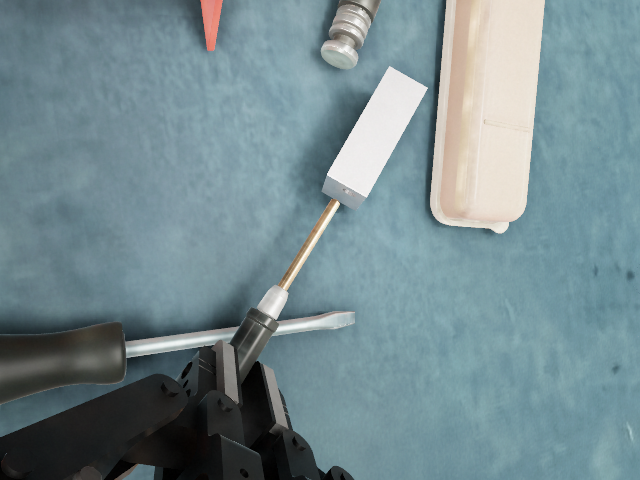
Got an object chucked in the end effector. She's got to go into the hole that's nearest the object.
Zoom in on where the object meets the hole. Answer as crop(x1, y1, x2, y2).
crop(280, 170, 380, 270)
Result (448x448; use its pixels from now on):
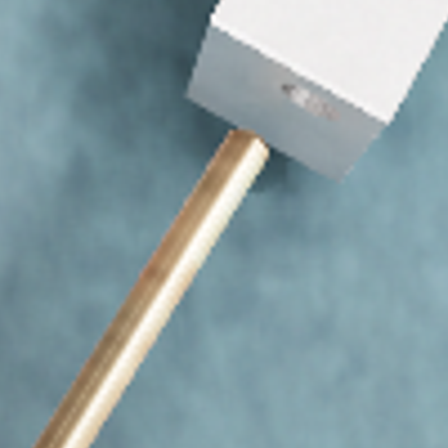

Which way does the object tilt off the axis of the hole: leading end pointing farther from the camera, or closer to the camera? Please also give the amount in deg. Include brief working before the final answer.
If it were straight, the object would be seen about 76° from end-on
It's seen about 71° from end-on
Its back end leans 76 - 71 = 5° closer to the camera, so its leading end points farther from the camera
So: farther, 5°

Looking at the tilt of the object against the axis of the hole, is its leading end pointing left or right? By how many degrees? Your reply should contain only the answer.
right, 2°

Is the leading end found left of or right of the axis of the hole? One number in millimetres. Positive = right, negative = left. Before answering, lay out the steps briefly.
Leading end at (254, 134), hole at (310, 102)
Gap along the axis ≈ 4.1 mm
Pushed straight in, it lands at (275, 97)
Its miss has a component of 33.0 px left
Scale that way ≈ 10.68 px/mm
Offset = 33.0 / 10.68 = 3.1 mm
So: -3.1

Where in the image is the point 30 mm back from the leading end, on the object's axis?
(89, 400)

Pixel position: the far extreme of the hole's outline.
(306, 109)

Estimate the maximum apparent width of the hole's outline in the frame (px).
67 px

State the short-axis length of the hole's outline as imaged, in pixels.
18 px

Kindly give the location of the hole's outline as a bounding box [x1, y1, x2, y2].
[281, 83, 340, 120]

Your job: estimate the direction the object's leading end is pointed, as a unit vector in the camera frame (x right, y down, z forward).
[0.51, -0.83, 0.24]

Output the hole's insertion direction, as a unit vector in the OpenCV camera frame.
[0.49, -0.86, 0.15]

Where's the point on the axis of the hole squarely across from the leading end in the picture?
(289, 139)
